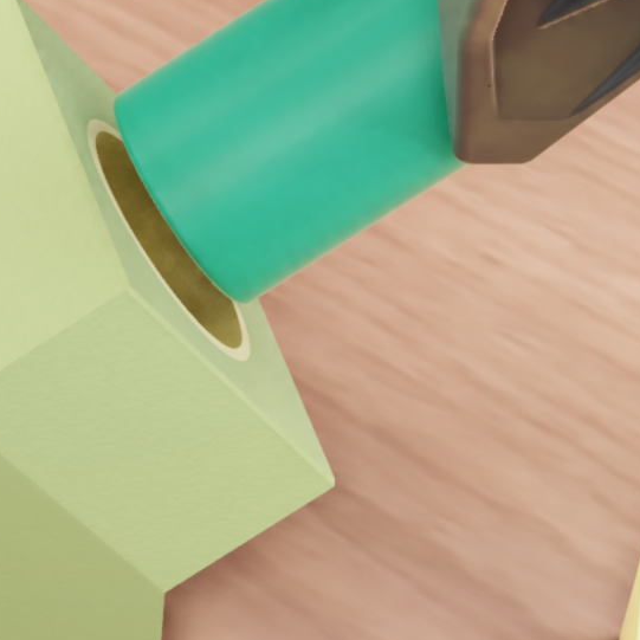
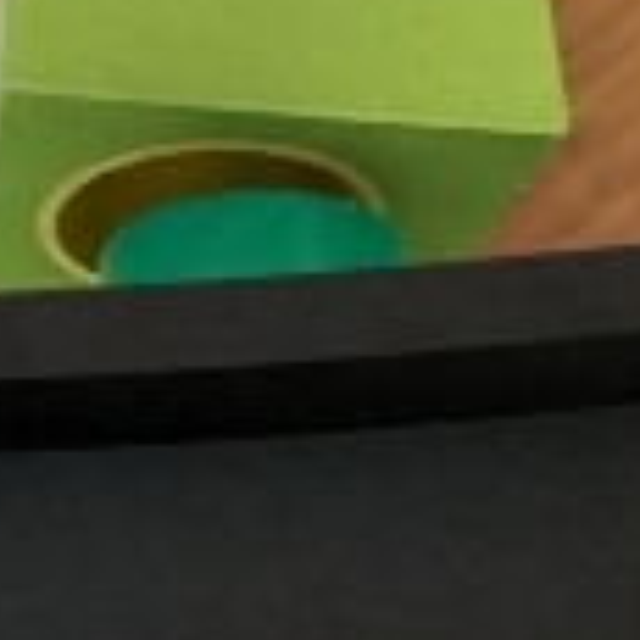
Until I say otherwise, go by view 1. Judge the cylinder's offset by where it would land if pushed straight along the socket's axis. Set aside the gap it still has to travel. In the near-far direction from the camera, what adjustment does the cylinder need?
Move it nearer the camera.

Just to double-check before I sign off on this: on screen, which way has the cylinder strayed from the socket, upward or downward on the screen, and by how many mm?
Upward, 3 mm
